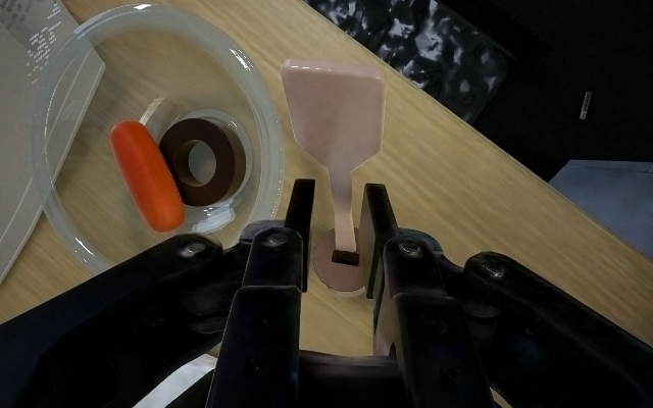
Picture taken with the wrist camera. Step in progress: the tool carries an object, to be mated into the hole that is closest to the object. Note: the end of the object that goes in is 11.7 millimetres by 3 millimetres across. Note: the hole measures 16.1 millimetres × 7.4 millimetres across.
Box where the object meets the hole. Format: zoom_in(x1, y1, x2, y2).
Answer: zoom_in(290, 190, 400, 300)
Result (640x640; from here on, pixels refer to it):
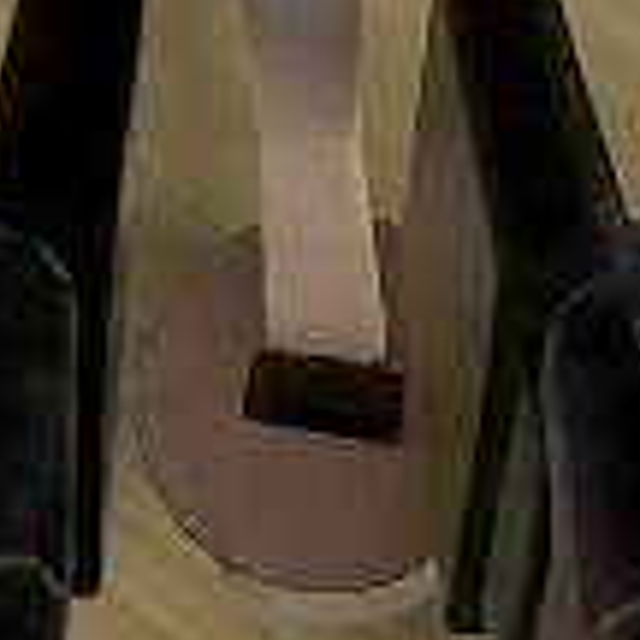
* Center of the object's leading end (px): (325, 342)
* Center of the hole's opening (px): (324, 396)
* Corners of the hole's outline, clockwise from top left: (252, 347), (410, 374), (398, 446), (239, 419)
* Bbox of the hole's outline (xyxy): [239, 347, 410, 446]
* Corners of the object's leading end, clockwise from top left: (274, 320), (382, 336), (377, 365), (269, 349)
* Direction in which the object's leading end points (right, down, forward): [0.07, 0.36, 0.93]
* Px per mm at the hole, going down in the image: 9.9
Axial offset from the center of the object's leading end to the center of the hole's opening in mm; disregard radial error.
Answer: Hard to tell when looking along the axis: about 0 to 22 mm. A look from the side would help.
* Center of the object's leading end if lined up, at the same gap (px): (323, 388)
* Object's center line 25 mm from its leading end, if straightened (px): (317, 288)
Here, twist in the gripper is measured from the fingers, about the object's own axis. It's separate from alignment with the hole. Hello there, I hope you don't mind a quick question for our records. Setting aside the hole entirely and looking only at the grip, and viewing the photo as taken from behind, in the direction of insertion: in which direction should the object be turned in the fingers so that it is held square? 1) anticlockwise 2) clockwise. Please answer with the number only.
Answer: 1
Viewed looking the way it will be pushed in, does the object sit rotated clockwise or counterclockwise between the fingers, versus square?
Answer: clockwise
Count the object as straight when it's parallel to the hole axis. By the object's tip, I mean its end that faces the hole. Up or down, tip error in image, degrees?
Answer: Down 3°
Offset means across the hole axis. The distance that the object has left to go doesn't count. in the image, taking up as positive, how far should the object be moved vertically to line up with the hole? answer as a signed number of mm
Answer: -4.5 mm
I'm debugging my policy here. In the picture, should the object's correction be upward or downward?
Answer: Downward
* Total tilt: 3°
